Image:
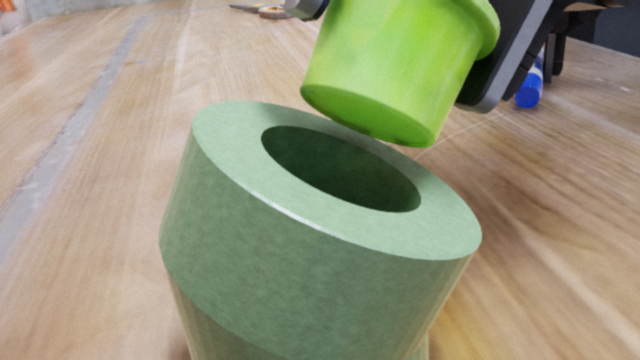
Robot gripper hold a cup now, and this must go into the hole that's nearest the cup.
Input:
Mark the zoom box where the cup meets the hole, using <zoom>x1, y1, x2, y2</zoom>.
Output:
<zoom>160, 0, 520, 360</zoom>
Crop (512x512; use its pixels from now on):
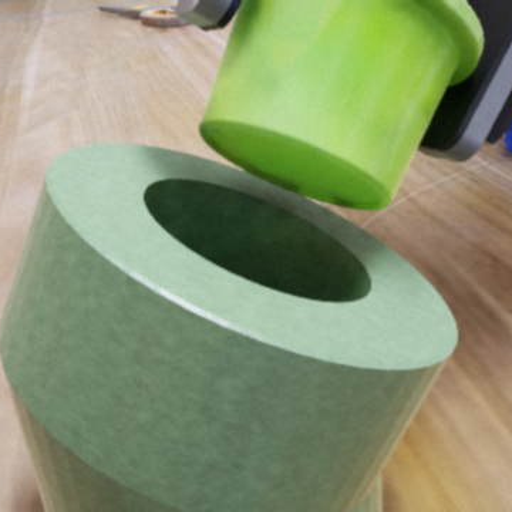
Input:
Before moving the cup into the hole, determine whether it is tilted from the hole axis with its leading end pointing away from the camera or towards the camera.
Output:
towards
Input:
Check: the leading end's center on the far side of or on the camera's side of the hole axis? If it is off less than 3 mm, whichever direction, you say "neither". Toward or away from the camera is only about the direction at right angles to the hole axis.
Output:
far side
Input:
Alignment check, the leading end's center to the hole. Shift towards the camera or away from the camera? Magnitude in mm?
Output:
8 mm towards
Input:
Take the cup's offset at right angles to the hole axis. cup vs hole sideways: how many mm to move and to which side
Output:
1 mm, left
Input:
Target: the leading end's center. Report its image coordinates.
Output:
(292, 170)
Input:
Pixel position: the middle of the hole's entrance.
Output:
(259, 234)
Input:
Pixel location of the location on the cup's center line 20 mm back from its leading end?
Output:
(329, 78)
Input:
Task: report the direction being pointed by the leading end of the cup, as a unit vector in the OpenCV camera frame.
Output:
[-0.38, 0.92, -0.10]
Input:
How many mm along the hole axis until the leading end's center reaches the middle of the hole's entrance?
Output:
12 mm
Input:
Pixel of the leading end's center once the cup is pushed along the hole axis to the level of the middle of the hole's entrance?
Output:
(267, 225)
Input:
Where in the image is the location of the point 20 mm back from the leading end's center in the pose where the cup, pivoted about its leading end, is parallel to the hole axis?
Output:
(335, 73)
